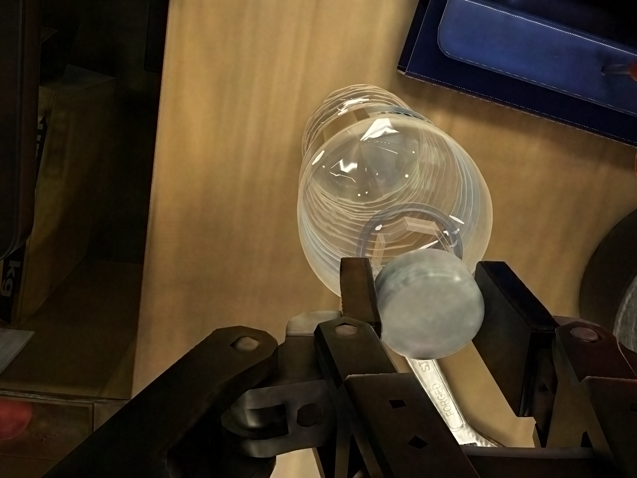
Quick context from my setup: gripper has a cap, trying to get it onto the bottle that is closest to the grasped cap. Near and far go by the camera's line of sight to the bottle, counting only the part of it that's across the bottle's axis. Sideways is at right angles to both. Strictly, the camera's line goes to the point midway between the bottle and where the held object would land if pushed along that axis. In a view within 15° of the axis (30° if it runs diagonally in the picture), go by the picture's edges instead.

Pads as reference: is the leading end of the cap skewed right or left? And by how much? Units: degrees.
left, 1°

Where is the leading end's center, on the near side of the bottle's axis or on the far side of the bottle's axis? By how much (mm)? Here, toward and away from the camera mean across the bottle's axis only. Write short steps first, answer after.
Leading end at [422, 294], bottle at [414, 264]
Gap along the axis ≈ 8.9 mm
Pushed straight on, it lands at [417, 280]
Its miss has a component of 16.4 px to the far side
Scale that way ≈ 3.5 px/mm
Offset = 16.4 / 3.5 = 4.7 mm
=> far side, 4.7 mm

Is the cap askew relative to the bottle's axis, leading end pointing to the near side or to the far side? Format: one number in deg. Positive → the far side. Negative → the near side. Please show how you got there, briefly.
Leading end at [422, 294]
10 mm back along its center line: [429, 317]
If it were straight, that would be at [428, 310]
The difference has a component of 7.0 px to the far side
At about 3.79 px/mm, that's 7.0 / 3.79 = 1.8 mm
Its rear end leans asin(1.8 / 10) = 10° that way, so its leading end points to the near side
=> -10
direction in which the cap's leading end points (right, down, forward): [-0.03, -0.49, 0.87]
